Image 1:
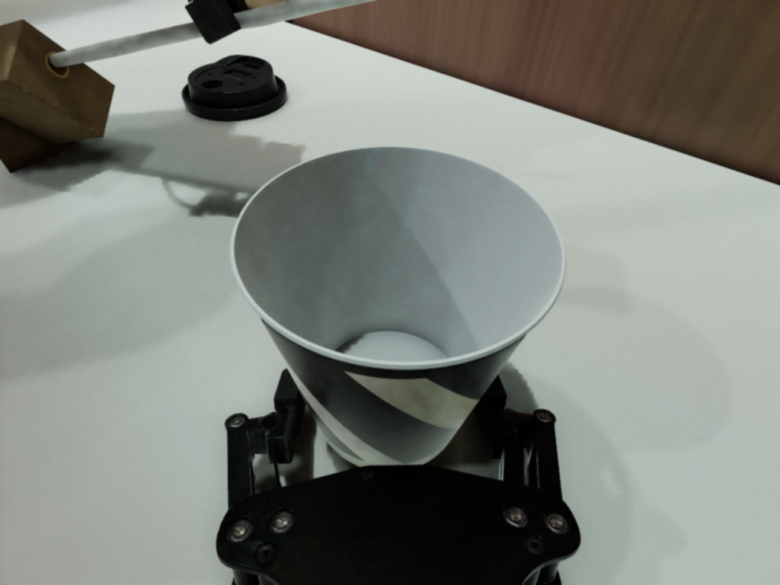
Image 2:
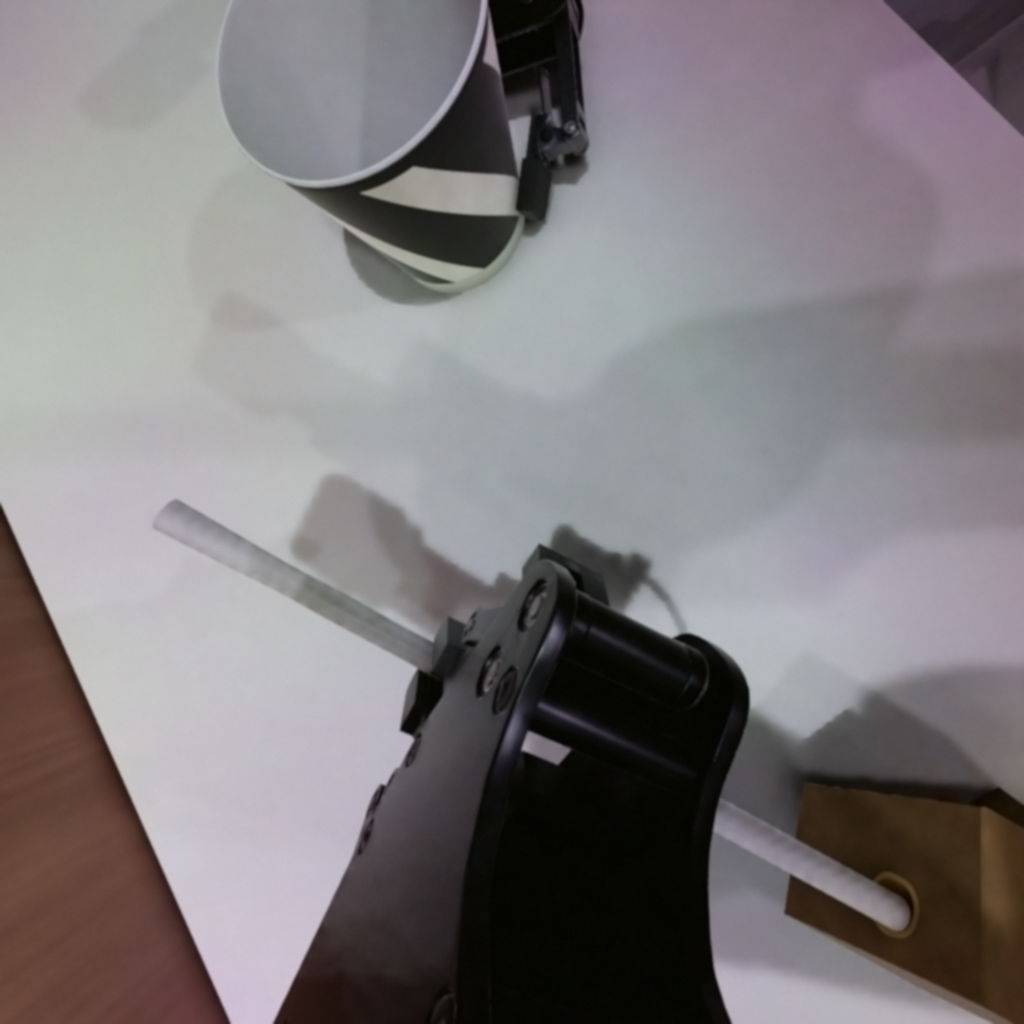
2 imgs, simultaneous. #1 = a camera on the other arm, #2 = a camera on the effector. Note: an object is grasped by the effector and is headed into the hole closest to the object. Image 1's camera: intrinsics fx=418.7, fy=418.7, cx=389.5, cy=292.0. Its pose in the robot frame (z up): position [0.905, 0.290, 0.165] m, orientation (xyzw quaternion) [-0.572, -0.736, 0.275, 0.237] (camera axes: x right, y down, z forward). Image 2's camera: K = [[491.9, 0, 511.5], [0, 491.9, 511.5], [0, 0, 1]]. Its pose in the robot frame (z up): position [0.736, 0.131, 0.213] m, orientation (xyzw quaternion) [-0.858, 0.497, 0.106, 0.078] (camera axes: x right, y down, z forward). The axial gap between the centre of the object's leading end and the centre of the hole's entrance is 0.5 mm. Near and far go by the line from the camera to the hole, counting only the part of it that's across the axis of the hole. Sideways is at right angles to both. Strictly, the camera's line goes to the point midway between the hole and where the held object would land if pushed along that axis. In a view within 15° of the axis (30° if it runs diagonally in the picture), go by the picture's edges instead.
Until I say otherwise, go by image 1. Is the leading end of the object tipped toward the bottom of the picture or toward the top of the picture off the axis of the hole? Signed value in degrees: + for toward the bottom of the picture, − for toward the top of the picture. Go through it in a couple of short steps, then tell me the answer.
Leading end at (56, 60)
50 mm back along its center line: (117, 46)
If it were straight, that would be at (117, 46)
The difference has a component of 0.5 px toward the bottom of the picture
At about 2.21 px/mm, that's 0.5 / 2.21 = 0.2 mm
Its back end leans asin(0.2 / 50) = 0° that way
Answer: 0
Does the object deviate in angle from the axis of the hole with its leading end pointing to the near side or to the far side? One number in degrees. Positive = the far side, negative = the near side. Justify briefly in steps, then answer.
If it were straight, the object would be seen about 39° from end-on
It's seen about 39° from end-on
Its back end leans 39 - 39 = 0°
Answer: 0
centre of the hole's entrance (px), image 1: (57, 64)
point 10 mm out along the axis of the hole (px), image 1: (69, 62)
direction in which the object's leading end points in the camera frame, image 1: [-0.95, -0.02, 0.31]
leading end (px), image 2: (896, 912)
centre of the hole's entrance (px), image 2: (892, 903)
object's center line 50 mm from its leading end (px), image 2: (722, 818)
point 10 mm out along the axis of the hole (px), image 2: (858, 885)
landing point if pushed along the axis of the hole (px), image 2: (897, 913)
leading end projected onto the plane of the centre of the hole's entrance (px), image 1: (55, 60)
